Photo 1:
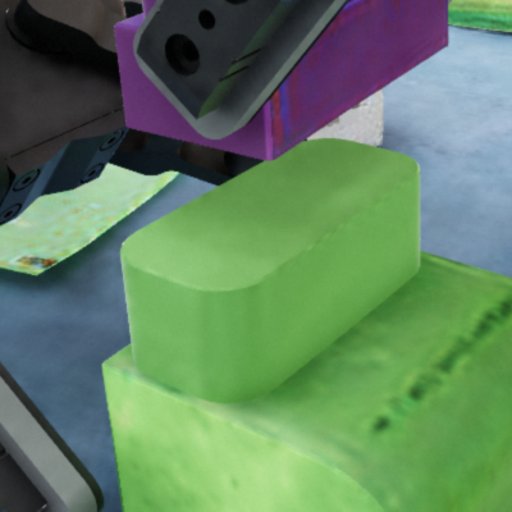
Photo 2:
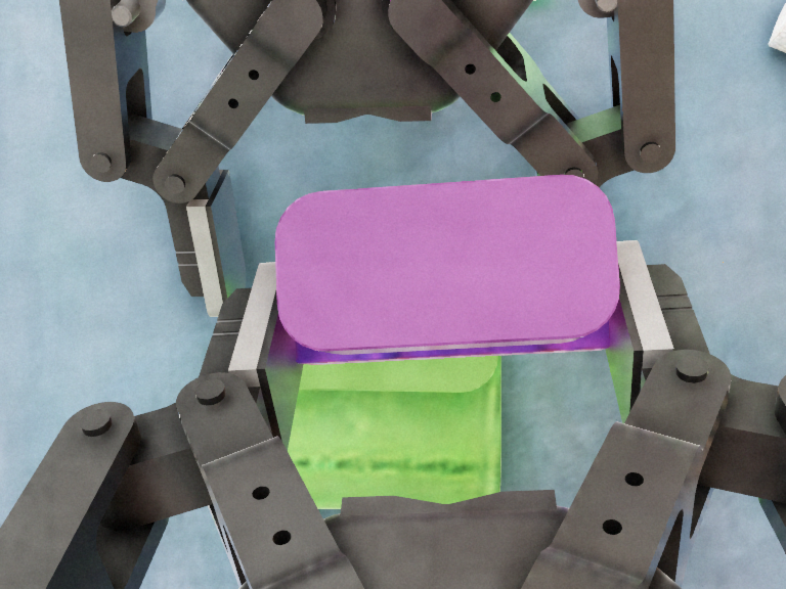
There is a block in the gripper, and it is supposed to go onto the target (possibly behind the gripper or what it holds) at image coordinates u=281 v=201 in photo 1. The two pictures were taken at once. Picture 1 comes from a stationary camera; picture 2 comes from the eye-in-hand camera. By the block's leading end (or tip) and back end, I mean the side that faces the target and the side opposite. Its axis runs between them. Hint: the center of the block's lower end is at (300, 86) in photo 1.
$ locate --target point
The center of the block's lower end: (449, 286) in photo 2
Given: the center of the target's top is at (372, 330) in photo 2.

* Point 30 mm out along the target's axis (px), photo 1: (272, 41)
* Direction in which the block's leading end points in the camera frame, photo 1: [0.03, 0.92, 0.40]
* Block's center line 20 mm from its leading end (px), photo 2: (446, 277)
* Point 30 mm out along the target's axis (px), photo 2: (356, 323)
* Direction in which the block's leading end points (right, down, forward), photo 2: [0.09, 0.09, 0.99]
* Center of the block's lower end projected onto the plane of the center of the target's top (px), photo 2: (451, 292)
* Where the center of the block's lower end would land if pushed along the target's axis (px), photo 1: (303, 154)
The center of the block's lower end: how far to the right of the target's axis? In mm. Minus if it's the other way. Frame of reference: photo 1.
4.6
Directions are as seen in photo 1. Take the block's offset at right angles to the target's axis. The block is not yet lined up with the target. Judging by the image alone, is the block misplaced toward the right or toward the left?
Toward the right
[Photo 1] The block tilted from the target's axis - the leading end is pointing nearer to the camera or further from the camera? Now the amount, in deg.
1° further
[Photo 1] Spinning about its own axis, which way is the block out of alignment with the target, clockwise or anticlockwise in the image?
It's out anticlockwise.
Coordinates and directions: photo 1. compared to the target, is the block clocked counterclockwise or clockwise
counterclockwise
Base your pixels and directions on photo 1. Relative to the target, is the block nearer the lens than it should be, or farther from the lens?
Farther
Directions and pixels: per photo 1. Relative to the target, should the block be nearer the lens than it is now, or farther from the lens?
Nearer
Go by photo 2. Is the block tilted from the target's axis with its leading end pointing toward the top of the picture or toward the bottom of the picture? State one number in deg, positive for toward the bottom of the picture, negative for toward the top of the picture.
0
